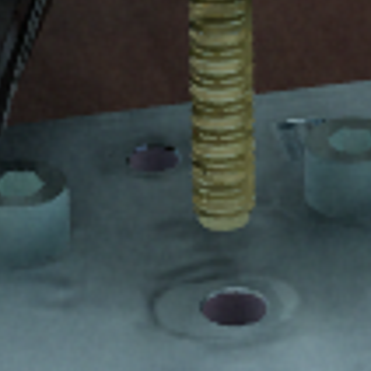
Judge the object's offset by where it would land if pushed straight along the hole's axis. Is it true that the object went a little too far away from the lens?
Yes
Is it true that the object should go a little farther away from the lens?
No
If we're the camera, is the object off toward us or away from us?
away from us
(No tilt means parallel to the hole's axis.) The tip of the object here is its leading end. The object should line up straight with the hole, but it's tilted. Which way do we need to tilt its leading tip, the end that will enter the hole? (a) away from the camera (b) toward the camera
a
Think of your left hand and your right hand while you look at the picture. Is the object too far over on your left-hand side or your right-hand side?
It's too far over on the left-hand side.
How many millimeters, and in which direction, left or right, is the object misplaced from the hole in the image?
1.2 mm, left
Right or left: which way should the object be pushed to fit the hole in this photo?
It should be pushed to the right.
